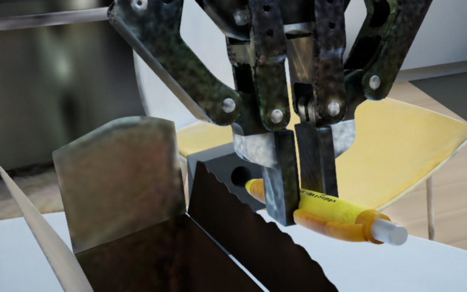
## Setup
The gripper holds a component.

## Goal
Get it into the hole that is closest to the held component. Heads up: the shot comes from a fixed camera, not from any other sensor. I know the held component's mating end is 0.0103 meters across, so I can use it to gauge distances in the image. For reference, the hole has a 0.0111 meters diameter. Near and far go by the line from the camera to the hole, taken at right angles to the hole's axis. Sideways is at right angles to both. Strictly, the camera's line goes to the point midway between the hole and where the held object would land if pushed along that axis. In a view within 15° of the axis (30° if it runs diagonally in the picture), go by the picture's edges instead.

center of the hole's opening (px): (241, 176)
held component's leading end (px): (249, 185)
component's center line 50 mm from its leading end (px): (287, 198)
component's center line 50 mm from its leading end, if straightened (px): (285, 201)
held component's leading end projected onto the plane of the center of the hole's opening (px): (244, 183)
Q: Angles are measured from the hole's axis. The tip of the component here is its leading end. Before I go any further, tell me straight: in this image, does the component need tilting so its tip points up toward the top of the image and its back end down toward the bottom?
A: Yes
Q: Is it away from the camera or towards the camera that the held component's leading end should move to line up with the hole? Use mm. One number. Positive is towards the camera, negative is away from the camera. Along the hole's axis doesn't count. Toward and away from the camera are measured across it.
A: 3
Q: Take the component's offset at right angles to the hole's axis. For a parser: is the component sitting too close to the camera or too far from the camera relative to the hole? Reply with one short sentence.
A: It is too far from the camera.
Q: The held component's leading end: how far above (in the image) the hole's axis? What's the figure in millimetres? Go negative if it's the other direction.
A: -2
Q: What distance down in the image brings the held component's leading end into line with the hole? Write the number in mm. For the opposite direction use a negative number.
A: -2
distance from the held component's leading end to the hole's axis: 4 mm
